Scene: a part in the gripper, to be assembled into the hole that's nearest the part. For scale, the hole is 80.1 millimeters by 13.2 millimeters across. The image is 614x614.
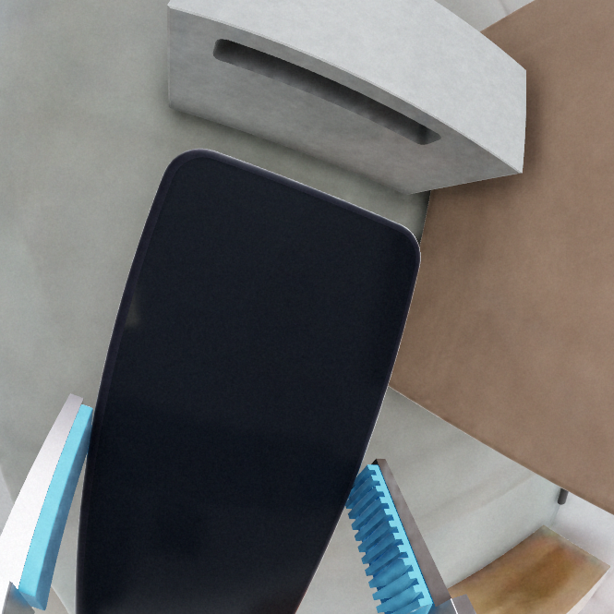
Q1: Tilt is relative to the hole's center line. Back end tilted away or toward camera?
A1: toward

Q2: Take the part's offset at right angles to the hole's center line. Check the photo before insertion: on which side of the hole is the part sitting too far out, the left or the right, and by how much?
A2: The right, 0.7 mm

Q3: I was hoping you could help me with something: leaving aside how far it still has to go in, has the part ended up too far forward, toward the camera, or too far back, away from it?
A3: forward

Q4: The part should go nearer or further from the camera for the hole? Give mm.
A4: Further, 4.6 mm.

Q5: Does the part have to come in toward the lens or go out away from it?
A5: out

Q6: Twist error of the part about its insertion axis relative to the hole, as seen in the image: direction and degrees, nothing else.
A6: counterclockwise 1.9°
